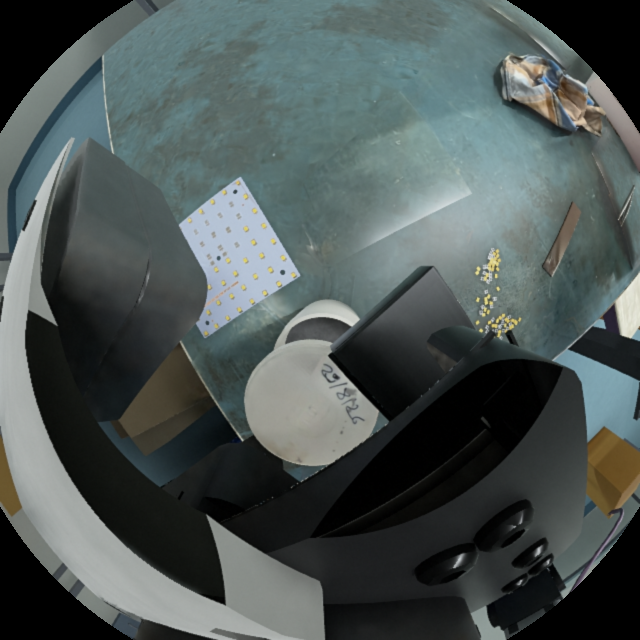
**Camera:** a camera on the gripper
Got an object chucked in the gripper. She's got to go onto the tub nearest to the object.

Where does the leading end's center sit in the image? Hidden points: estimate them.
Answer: (312,400)
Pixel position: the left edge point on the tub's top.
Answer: (272,353)
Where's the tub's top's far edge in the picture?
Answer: (313,407)
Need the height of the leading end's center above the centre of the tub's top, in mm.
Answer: 11.6
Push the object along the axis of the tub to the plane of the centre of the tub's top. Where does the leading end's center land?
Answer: (314,390)
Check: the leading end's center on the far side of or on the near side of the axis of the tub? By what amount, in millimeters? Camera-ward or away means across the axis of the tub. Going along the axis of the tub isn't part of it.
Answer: 15.9 mm to the far side
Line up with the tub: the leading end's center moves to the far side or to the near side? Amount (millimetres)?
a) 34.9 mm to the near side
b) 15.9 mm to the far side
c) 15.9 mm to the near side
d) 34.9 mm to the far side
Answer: c
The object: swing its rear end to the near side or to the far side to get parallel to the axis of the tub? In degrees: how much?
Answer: 3.3° to the far side
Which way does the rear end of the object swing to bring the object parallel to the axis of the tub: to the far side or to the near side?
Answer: Far side
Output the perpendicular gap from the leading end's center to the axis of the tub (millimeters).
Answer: 16.0
